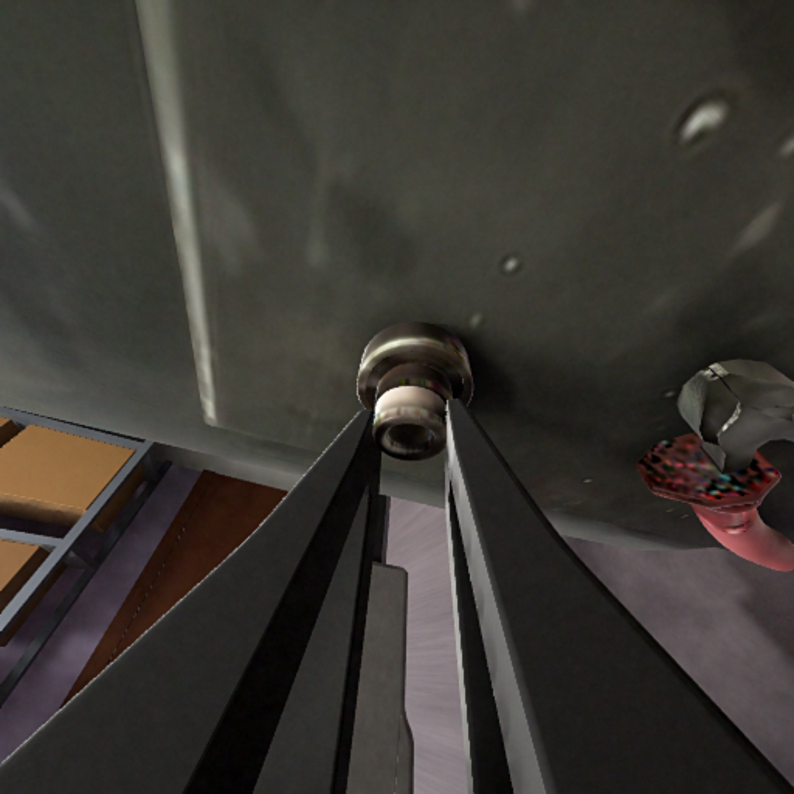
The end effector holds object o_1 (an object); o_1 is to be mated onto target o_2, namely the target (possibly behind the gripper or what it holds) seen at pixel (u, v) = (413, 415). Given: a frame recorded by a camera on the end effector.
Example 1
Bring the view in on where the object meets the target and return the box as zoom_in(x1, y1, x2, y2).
zoom_in(320, 340, 480, 500)
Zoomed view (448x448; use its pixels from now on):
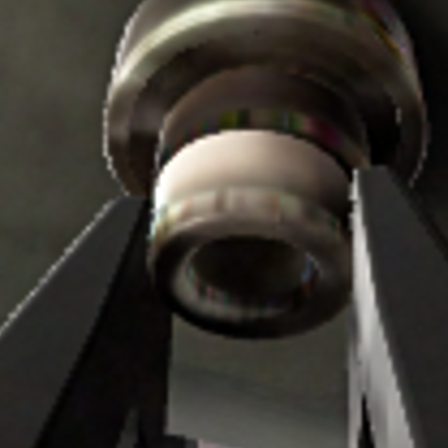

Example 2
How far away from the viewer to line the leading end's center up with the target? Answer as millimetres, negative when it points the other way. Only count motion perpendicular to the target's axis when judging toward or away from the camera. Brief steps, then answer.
Leading end at (255, 196), target at (261, 212)
Gap along the axis ≈ 0.9 mm
Pushed straight on, it lands at (255, 188)
Its miss has a component of 24.0 px toward the viewer
Scale that way ≈ 8.11 px/mm
Offset = 24.0 / 8.11 = 3.0 mm
Final answer: 3.0

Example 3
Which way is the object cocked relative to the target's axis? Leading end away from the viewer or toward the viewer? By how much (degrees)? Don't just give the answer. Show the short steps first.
If it were straight, the object would be seen about 47° from end-on
It's seen about 47° from end-on
Its back end leans 47 - 47 = 0°
Final answer: 0 degrees

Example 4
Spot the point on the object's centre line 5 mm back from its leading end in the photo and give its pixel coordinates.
(253, 244)

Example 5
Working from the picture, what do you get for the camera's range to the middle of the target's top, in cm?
6.8 cm

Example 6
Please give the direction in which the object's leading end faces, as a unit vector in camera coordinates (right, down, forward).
[0.07, -0.70, 0.71]
